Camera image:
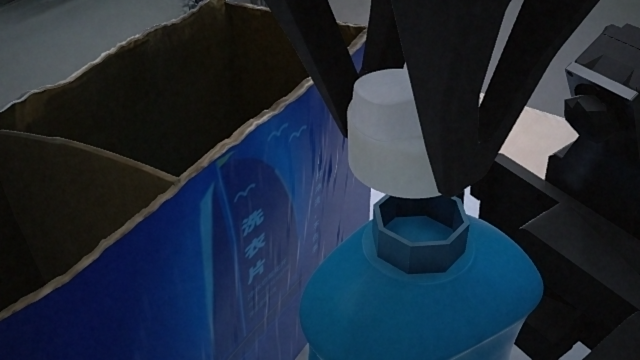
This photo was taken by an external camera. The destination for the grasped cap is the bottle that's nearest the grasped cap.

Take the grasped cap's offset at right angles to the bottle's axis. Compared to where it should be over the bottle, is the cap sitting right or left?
left
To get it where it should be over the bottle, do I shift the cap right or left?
right
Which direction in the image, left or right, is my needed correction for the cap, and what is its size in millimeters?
Right, 4 mm
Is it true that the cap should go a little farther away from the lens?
Yes
